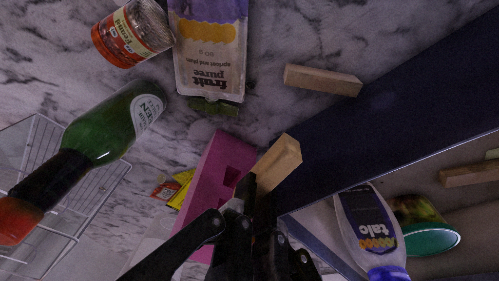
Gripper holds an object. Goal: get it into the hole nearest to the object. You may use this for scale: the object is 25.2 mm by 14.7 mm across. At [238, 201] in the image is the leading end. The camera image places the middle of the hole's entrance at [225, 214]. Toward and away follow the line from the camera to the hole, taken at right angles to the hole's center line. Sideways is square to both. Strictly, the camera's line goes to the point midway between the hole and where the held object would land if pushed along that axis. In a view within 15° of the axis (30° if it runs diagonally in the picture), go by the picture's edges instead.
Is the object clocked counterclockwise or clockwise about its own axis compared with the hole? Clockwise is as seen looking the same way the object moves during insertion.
Clockwise
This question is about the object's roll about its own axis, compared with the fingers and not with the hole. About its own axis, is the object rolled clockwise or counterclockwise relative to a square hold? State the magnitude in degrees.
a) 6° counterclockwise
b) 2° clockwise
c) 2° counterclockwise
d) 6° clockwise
d
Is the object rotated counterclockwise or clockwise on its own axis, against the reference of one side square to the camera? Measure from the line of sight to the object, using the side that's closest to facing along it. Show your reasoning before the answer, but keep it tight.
Across its leading end, its midline runs from [231, 197] to [245, 205]
Square to the camera, that would run from [232, 195] to [244, 207]
So it's rolled about 25° counterclockwise
Final answer: Counterclockwise
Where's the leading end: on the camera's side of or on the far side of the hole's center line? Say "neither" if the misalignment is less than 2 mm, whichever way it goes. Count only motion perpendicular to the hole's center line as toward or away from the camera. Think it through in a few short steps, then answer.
Leading end at [238, 201], hole at [225, 214]
Gap along the axis ≈ 21.9 mm
Pushed straight in, it lands at [227, 212]
Its miss has a component of 3.0 px away from the camera
Scale that way ≈ 0.89 px/mm
Offset = 3.0 / 0.89 = 3.4 mm
Final answer: Far side
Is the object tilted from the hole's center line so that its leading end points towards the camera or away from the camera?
Towards
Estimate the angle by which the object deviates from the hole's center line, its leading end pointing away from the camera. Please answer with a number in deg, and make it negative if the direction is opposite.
-4
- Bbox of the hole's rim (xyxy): [212, 197, 236, 233]
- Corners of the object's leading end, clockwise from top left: [234, 187], [247, 194], [243, 217], [228, 209]
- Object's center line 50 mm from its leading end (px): [271, 167]
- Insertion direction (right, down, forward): [-0.51, 0.66, 0.56]
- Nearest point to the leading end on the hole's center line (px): [236, 203]
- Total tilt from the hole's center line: 4°
